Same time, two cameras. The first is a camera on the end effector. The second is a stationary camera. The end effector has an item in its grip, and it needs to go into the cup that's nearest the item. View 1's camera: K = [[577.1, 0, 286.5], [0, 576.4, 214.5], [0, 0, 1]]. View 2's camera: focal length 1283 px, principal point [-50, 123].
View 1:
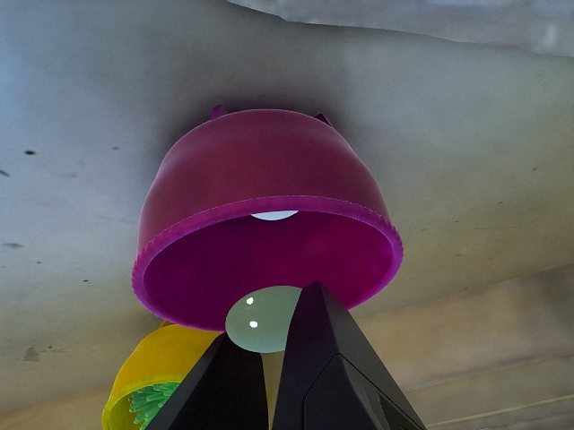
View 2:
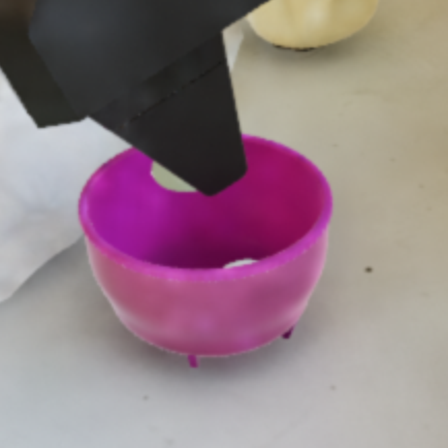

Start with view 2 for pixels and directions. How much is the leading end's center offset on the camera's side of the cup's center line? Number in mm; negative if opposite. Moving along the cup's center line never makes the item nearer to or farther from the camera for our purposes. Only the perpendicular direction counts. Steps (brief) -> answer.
View 2: leading end at [197, 175], cup at [202, 196]
View 1: leading end at [271, 307], cup at [271, 281]
Let g be the gap along the axis, d the offset away from view 2's camera, and s the offset to the right in view 2
s ≈ -0.8 mm
In view 2 it looks 5.0 mm out along the axis: 0.82 g + 0.57 d = 5.0
In view 1 it looks -0.6 mm across the axis (right is positive): 0.98 d + 0.22 s = -0.6
Solving: g = 6.4 mm, d = -0.4 mm
Answer: 0.4
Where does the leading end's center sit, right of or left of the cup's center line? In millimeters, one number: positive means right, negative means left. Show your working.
Leading end at [197, 175], cup at [202, 196]
Gap along the axis ≈ 6.5 mm
Pushed straight in, it lands at [199, 197]
Its miss has a component of 3.6 px left
Scale that way ≈ 4.32 px/mm
Offset = 3.6 / 4.32 = 0.8 mm
Answer: -0.8
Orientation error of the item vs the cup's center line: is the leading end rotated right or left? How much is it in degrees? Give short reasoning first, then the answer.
Leading end at [197, 175]
10 mm back along its center line: [189, 137]
If it were straight, that would be at [195, 138]
The difference has a component of 5.5 px left
At about 4.43 px/mm, that's 5.5 / 4.43 = 1.2 mm
Its tail end leans asin(1.2 / 10) = 7° that way, so its leading end points right
Answer: right, 7°
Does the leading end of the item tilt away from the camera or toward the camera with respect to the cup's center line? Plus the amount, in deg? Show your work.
If it were straight, the item would be seen about 56° from end-on
It's seen about 62° from end-on
Its tail end leans 62 - 56 = 6° away from the camera, so its leading end points toward the camera
Answer: toward, 6°
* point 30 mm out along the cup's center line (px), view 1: [289, 422]
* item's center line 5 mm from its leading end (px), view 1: [275, 328]
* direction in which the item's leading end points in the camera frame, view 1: [-0.19, -0.74, 0.65]
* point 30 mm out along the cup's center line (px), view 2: [195, 86]
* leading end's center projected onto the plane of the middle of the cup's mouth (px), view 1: [267, 280]
